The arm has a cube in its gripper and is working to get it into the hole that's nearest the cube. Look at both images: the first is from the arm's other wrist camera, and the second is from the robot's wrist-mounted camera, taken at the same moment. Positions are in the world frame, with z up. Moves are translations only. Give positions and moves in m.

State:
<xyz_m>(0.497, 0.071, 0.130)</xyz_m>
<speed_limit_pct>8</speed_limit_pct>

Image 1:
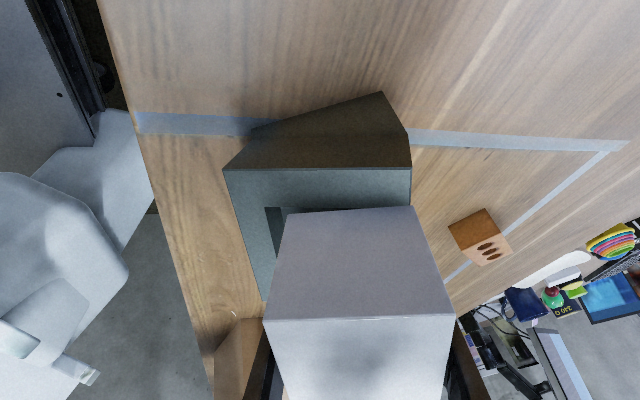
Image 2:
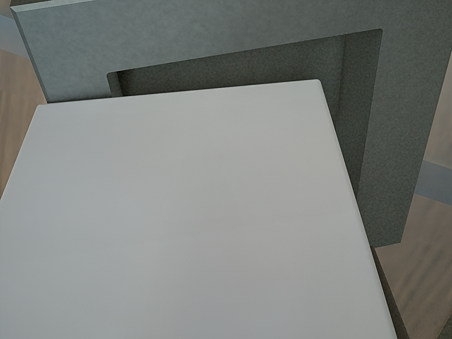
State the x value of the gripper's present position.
0.497 m

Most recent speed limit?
8%
